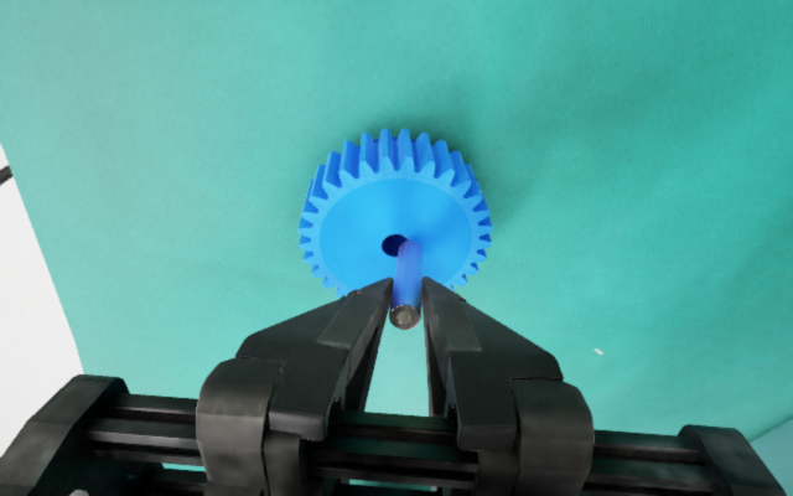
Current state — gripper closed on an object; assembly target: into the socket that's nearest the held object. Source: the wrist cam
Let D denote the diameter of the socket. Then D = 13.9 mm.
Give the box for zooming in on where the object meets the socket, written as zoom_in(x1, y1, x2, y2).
zoom_in(350, 190, 480, 320)
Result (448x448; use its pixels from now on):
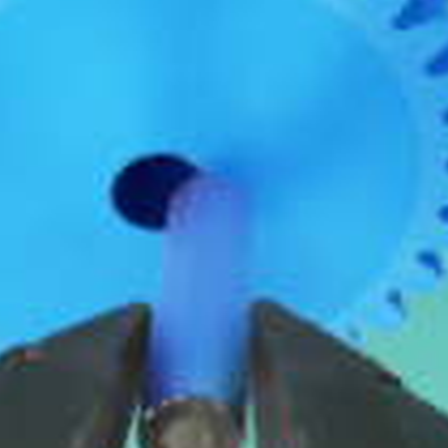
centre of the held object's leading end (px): x=211, y=210
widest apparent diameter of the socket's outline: 95 px
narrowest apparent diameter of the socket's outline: 73 px

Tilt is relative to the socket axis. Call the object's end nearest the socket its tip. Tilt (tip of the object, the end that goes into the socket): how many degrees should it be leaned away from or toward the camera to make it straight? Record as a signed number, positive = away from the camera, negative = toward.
-11.8°

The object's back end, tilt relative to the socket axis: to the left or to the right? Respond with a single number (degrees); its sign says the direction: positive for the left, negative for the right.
5.5

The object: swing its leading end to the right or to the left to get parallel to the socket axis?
left
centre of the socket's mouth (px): x=160, y=193
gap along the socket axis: 4.1 mm
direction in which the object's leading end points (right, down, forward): [0.08, -0.47, 0.88]
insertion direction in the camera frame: [-0.04, -0.63, 0.77]
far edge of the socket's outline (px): x=164, y=229
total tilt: 13.0°
